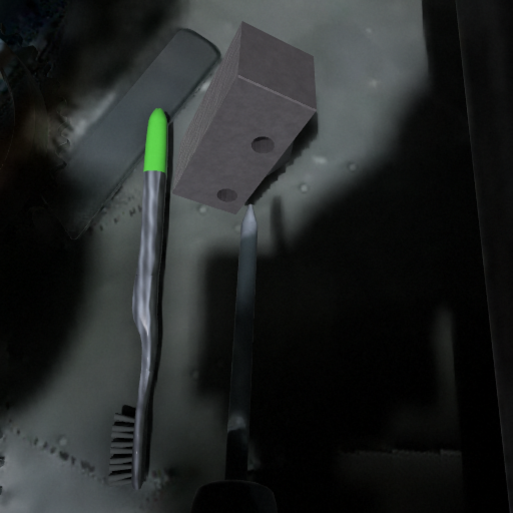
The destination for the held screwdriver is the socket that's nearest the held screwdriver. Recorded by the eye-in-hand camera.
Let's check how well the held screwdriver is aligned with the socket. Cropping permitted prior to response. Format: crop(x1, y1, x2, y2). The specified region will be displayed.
crop(130, 70, 350, 290)
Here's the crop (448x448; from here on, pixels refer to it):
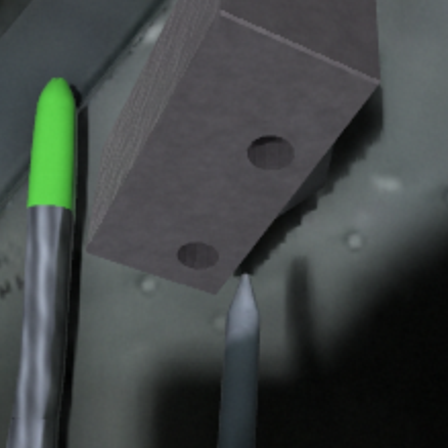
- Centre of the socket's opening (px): [270, 153]
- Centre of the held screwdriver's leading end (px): [245, 275]
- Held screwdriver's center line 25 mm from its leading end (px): [239, 415]
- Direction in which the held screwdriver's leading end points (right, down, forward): [0.03, -0.84, 0.55]
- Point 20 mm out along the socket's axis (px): [267, 243]
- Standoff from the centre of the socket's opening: 27.3 mm
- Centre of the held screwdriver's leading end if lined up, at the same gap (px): [266, 279]
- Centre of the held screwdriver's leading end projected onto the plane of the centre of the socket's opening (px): [251, 149]
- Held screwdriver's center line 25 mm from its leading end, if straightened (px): [239, 415]
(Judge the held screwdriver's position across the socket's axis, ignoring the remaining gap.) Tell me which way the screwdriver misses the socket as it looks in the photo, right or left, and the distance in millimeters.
Left, 3.3 millimeters
